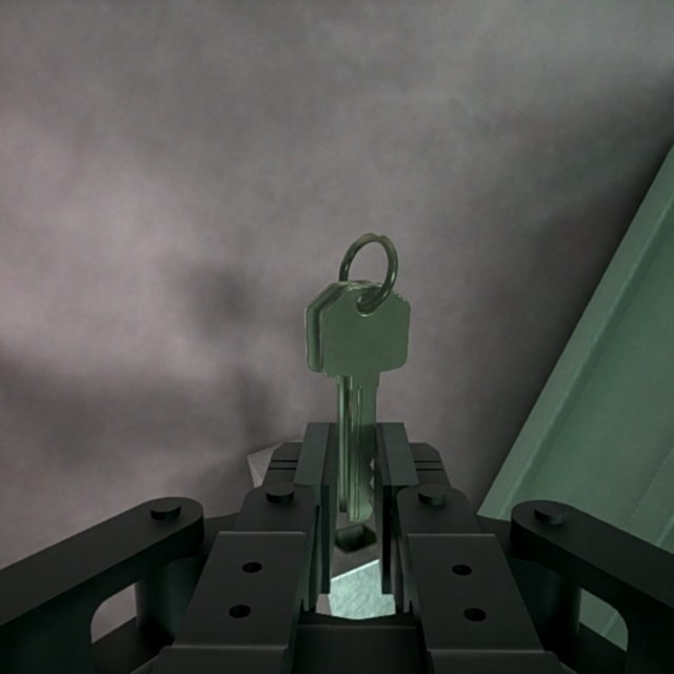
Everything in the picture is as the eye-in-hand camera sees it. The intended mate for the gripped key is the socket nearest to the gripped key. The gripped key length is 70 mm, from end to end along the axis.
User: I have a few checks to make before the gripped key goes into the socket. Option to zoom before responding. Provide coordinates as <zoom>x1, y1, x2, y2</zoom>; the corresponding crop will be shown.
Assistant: <zoom>270, 400, 450, 580</zoom>
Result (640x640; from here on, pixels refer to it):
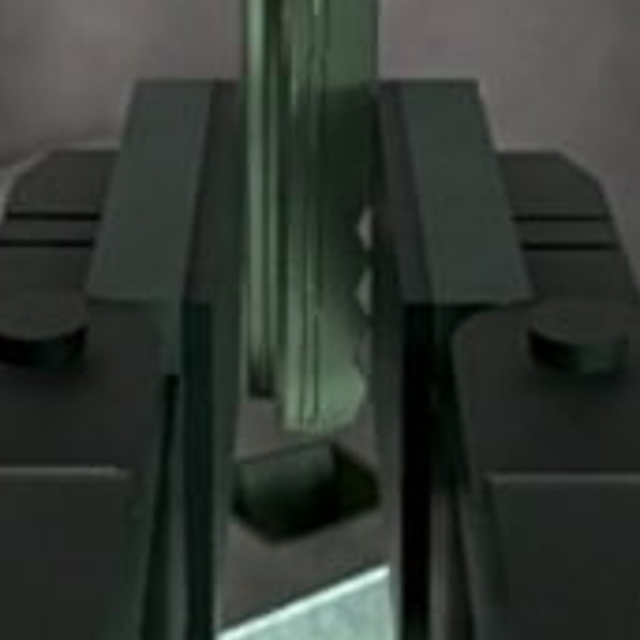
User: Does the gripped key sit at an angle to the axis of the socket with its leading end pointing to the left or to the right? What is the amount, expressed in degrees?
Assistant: 8.5 deg left
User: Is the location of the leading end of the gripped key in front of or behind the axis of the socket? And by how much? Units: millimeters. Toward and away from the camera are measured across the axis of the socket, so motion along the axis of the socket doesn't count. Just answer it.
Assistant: 2.2 mm behind
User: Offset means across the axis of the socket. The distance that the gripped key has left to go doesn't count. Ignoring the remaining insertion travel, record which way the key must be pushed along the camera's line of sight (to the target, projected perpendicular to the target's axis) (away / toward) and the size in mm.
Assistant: Toward, 2.2 mm
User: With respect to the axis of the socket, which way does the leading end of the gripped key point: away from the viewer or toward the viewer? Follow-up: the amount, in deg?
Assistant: 1.4 deg away
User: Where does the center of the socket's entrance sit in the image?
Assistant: [297, 489]
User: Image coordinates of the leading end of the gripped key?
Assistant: [298, 413]
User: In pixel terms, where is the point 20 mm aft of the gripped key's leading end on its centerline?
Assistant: [302, 163]
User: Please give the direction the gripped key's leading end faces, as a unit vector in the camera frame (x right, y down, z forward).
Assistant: [0.00, 0.92, 0.38]
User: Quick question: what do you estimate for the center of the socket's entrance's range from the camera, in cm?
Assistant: 17.3 cm
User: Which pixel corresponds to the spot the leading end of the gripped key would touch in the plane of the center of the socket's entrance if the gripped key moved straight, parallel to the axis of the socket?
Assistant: [307, 466]
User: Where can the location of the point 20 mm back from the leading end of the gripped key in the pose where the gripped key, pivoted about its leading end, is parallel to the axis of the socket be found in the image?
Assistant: [257, 164]
